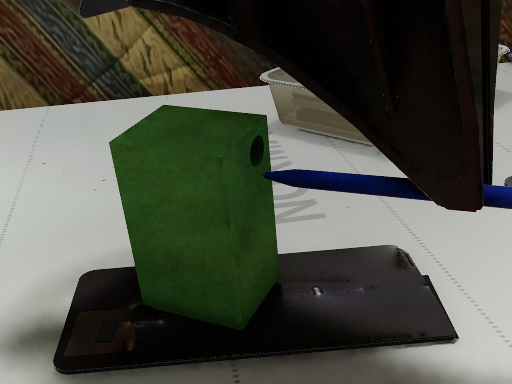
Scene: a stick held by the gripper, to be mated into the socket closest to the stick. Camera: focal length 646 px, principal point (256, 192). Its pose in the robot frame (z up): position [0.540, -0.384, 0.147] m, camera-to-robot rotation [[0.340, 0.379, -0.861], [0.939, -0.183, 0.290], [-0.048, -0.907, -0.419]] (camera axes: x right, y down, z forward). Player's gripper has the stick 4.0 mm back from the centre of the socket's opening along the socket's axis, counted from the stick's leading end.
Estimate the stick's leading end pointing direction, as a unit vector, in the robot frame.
[-0.79, -0.61, -0.11]
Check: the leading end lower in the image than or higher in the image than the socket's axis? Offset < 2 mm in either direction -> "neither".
lower
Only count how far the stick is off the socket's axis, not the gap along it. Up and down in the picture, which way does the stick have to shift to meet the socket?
Up
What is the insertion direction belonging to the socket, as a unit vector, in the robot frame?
[-0.71, -0.71, 0.00]
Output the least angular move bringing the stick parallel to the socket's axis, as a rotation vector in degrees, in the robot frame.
[-4, 4, 7]
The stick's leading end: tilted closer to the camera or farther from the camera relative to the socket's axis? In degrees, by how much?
farther, 9°
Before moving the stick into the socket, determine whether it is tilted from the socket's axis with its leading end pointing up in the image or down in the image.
down
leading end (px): (263, 175)
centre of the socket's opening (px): (257, 151)
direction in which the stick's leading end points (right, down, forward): [-0.83, -0.09, 0.54]
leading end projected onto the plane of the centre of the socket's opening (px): (253, 173)
